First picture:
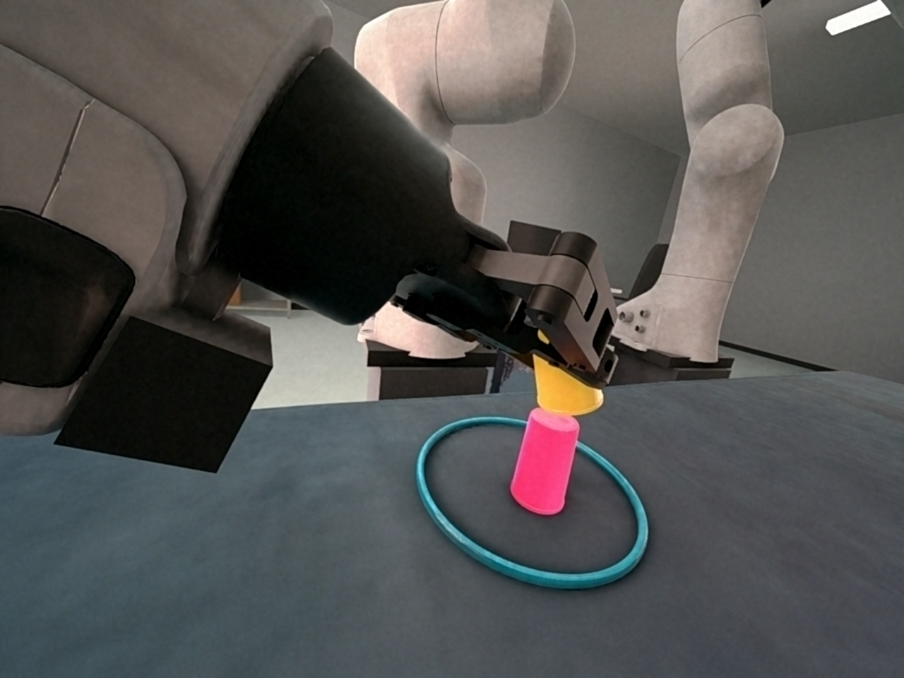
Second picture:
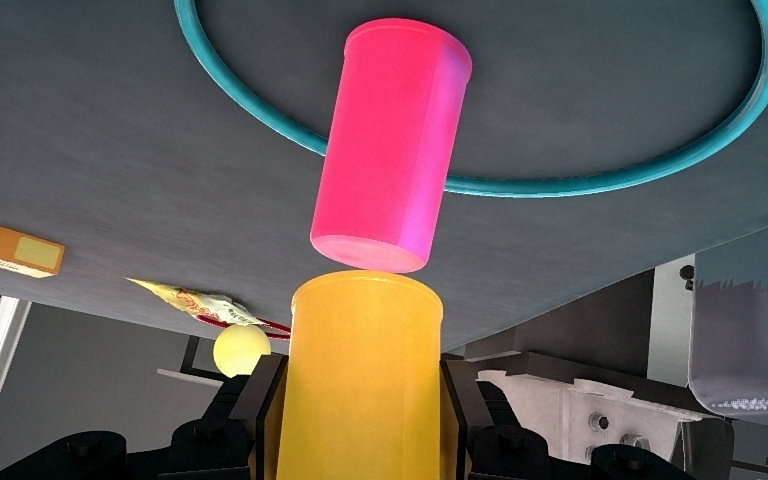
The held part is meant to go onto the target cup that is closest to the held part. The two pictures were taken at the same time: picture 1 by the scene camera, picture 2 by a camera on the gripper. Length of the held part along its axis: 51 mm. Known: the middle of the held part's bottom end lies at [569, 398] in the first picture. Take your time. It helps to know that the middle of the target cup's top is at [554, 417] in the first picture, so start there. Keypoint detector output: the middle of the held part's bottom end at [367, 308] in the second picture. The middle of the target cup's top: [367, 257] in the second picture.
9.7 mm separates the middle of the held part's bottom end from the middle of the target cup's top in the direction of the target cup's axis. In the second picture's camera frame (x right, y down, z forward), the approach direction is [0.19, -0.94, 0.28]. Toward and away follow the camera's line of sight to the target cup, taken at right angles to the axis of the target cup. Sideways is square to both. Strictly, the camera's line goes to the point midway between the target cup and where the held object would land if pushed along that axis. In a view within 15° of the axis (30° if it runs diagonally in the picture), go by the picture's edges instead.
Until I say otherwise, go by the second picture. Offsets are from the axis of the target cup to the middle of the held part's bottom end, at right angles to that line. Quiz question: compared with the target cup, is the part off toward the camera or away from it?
Away from it
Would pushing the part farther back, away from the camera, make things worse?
Yes
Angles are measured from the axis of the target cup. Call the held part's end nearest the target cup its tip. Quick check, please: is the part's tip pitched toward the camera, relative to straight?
No
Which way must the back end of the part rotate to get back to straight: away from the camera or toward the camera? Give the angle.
Away from the camera, 18°
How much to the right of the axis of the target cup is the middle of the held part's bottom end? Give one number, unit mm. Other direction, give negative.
2.5
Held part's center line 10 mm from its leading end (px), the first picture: [567, 384]
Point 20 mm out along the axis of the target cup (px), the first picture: [562, 386]
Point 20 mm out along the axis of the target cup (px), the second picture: [350, 341]
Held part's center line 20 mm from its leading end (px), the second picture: [363, 385]
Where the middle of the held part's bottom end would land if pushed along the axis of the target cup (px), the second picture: [375, 270]
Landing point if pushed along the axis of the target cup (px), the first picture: [565, 413]
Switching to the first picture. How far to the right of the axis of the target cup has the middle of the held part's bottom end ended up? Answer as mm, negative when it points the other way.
5.3
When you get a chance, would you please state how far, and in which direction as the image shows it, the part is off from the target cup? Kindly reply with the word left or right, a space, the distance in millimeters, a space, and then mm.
right 5.3 mm
